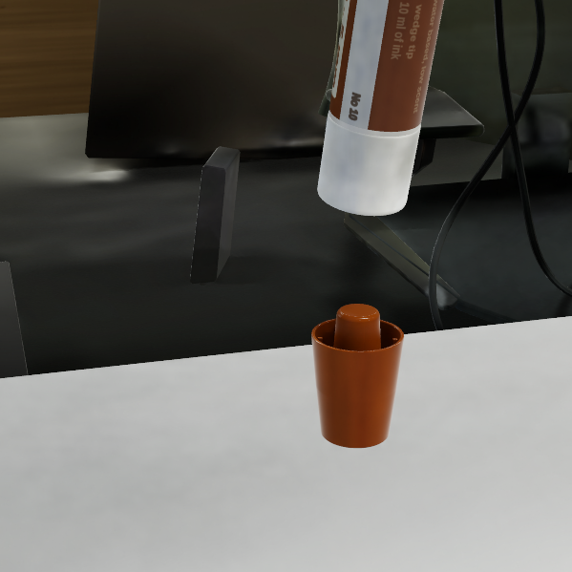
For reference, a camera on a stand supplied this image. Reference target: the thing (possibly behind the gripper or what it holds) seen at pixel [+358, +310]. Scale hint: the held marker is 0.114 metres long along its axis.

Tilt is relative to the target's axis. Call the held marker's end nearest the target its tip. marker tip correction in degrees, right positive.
7
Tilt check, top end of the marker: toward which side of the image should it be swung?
Left
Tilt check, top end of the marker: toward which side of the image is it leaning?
Right
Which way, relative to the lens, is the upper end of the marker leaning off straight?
Toward the lens
